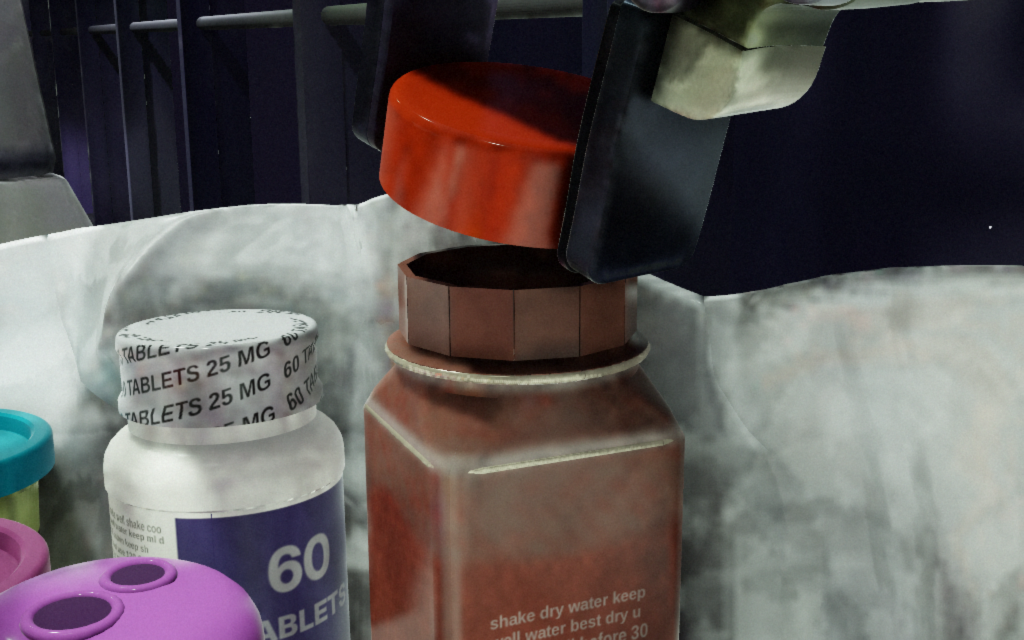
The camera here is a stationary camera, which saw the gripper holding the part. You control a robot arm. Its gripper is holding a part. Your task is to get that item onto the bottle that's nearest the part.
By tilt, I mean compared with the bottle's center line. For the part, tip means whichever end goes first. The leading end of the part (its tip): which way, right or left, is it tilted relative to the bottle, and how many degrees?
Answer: Left, 8°

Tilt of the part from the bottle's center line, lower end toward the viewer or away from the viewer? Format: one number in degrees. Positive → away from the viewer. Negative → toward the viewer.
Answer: 15

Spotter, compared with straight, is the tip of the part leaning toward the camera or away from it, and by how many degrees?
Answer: Away from the camera, 15°

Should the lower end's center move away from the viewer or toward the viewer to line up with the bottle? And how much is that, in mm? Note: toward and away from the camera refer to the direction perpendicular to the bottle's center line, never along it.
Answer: toward, 0.4 mm

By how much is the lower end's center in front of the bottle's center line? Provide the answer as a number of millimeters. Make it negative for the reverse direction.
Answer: -0.4

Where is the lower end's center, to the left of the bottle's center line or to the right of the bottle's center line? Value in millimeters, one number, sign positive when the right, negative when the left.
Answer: 0.3

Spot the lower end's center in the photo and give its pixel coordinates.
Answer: [519, 190]

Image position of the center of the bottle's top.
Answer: [517, 262]

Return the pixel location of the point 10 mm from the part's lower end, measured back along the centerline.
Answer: [528, 130]

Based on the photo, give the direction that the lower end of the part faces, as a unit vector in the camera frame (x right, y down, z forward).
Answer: [-0.14, 0.87, 0.47]

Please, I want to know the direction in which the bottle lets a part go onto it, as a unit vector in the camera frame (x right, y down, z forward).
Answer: [0.01, 0.97, 0.23]

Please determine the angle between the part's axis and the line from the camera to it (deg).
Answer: 68 deg

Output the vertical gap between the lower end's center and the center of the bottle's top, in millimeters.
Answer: 11.4 mm

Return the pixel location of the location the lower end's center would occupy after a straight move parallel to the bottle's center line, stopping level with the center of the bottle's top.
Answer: [519, 262]
